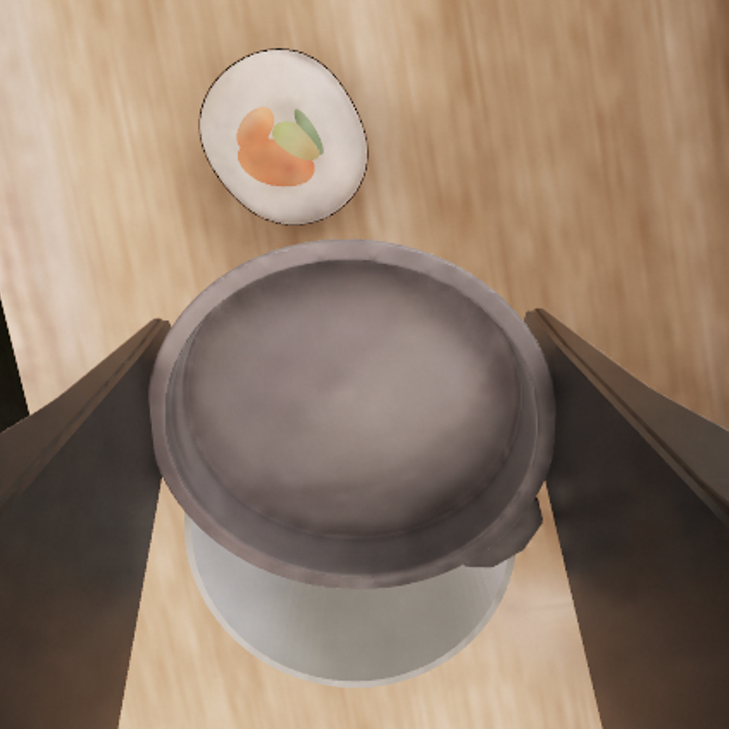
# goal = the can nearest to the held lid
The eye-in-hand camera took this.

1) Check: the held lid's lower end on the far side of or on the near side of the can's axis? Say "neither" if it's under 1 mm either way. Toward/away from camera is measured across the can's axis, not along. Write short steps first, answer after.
Leading end at [350, 398], can at [348, 533]
Gap along the axis ≈ 8.4 mm
Pushed straight in, it lands at [350, 385]
Its miss has a component of 147.5 px to the near side
Scale that way ≈ 5.11 px/mm
Offset = 147.5 / 5.11 = 28.9 mm
Answer: near side

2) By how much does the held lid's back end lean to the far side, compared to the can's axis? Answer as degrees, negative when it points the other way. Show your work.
If it were straight, the held lid would be seen about 17° from end-on
It's seen about 32° from end-on
Its back end leans 32 - 17 = 15° to the far side, so its leading end points to the near side
Answer: +15
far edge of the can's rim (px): [343, 681]
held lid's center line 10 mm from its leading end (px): [348, 431]
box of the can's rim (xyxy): [191, 378, 509, 680]
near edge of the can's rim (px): [353, 377]
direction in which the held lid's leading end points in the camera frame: [0.07, -0.39, 0.92]
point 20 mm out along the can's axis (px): [346, 589]
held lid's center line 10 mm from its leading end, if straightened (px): [349, 416]
